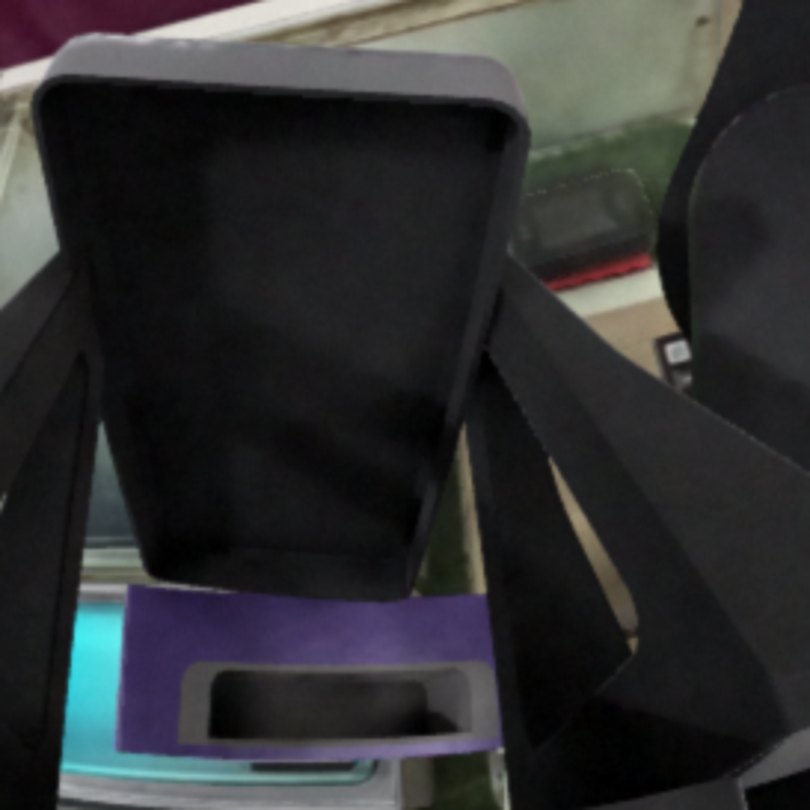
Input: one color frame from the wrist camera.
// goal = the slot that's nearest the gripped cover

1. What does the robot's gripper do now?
Swing the gripped cover's rear end 9.9° right and 12.5° toward the bottom of the picture, pivoting on its leading end. Turn it 6.5° counterclockwise, as seen from its rear end. Move the gripped cover 16.2 mm right and 24.9 mm toward the bottom of the picture. Then slide it straight in.
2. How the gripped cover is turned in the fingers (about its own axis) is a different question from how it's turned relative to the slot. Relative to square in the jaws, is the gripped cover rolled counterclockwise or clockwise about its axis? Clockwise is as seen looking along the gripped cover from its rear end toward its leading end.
clockwise
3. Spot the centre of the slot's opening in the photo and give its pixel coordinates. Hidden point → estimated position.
(344, 705)
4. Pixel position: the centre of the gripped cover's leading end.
(279, 574)
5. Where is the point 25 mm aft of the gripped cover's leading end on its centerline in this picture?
(279, 515)
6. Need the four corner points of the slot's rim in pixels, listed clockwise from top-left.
(211, 668), (469, 667), (473, 732), (208, 738)
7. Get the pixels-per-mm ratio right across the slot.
5.0
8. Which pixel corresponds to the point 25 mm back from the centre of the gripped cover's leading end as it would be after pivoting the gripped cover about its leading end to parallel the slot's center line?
(307, 545)
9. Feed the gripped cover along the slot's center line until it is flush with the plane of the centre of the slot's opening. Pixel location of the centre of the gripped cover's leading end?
(263, 590)
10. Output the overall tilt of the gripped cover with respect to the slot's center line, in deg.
16.0°
